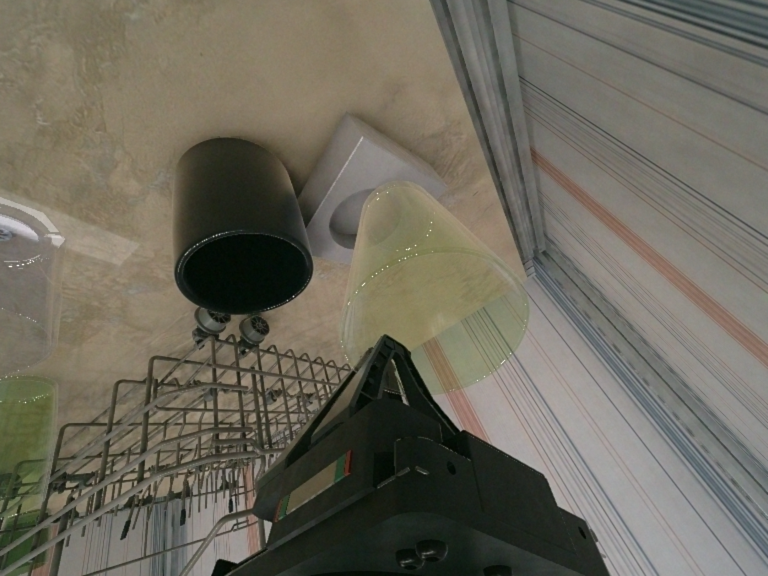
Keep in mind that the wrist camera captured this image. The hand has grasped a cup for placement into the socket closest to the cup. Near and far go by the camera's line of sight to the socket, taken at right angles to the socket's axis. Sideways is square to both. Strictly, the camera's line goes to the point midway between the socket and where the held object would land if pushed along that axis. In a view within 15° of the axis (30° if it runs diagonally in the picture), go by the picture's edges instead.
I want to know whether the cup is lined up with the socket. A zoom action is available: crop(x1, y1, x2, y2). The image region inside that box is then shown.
crop(170, 120, 580, 530)
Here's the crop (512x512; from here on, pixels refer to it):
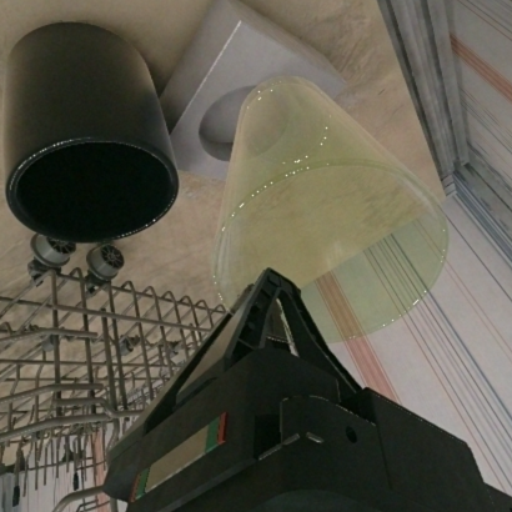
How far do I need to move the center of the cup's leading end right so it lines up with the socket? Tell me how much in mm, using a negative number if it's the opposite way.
-24.8
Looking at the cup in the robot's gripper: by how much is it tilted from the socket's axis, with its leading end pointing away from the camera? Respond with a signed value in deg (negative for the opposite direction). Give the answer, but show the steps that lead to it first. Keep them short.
If it were straight, the cup would be seen about 47° from end-on
It's seen about 21° from end-on
Its back end leans 47 - 21 = 26° towards the camera, so its leading end points away from the camera
=> +26
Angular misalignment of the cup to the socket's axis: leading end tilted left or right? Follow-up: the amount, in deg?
right, 6 degrees
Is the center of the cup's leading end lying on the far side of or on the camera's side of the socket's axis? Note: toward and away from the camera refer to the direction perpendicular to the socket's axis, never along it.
camera's side
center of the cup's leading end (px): (285, 123)
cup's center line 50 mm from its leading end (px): (295, 155)
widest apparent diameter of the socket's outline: 96 px
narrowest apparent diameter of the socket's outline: 70 px
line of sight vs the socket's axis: 45 degrees
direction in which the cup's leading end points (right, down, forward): [-0.07, -0.54, 0.84]
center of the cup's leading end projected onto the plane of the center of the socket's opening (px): (273, 102)
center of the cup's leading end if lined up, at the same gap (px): (255, 148)
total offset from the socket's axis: 25.8 mm
